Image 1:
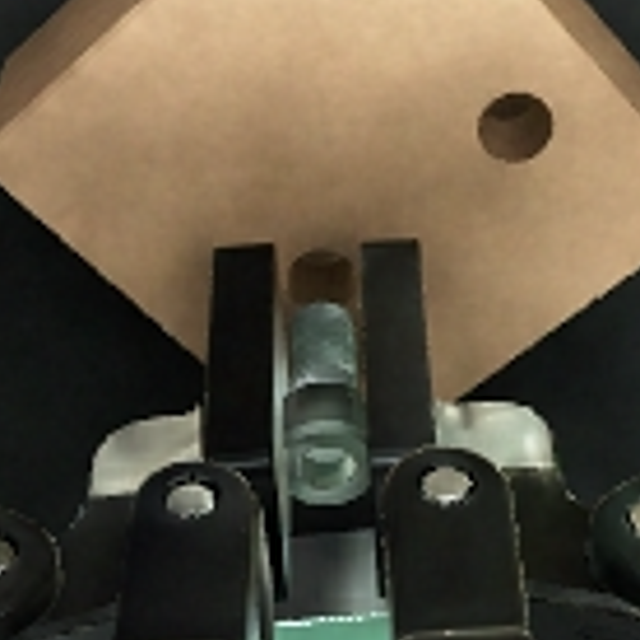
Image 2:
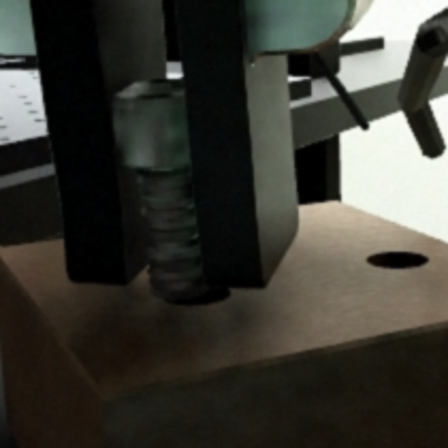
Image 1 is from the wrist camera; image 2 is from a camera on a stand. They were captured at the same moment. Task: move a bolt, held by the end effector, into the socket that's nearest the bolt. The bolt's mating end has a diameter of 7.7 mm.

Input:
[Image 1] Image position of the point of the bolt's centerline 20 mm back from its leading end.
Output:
[325, 439]

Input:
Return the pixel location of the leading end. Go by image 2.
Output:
[181, 286]

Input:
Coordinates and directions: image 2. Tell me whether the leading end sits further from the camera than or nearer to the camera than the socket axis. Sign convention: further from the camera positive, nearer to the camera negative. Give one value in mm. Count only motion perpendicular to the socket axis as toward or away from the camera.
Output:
-4.5

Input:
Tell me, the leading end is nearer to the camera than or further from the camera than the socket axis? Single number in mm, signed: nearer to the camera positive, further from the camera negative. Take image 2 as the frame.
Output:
+4.5

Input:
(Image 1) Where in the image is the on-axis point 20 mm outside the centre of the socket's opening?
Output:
[324, 373]

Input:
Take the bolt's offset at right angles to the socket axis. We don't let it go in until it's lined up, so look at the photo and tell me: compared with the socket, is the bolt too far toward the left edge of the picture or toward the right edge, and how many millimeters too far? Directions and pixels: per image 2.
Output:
Toward the left edge, 1.9 mm

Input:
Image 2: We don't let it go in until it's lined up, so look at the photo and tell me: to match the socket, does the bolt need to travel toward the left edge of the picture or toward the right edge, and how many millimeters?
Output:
Toward the right edge, 1.9 mm

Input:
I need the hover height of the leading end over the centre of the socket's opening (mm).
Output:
2.6 mm

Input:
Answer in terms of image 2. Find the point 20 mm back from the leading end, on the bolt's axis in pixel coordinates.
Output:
[165, 128]

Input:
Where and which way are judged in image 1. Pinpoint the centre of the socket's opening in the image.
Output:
[321, 281]

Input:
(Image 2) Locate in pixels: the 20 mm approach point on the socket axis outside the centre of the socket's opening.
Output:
[188, 140]

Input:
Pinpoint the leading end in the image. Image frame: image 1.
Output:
[322, 327]

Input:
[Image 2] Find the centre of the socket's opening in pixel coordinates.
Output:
[196, 294]

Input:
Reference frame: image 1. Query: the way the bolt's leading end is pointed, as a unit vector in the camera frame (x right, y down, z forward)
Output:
[-0.02, -0.65, 0.76]

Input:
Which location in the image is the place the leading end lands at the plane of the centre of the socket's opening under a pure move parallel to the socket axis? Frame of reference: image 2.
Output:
[182, 307]

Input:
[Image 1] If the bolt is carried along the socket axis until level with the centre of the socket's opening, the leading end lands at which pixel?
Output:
[321, 316]

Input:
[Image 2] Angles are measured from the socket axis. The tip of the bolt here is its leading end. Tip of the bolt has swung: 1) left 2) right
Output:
2

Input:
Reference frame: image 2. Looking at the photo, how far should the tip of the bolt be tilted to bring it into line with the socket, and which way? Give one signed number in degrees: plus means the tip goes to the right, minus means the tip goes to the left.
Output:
-2°

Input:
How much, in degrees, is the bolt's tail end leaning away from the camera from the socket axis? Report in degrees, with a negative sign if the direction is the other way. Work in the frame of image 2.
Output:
-6

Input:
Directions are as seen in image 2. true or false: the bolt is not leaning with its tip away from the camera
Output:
false

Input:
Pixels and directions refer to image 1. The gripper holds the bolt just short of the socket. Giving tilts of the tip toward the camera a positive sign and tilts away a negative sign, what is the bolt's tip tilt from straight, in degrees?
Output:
+6°

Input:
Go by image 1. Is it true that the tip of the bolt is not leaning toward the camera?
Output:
No
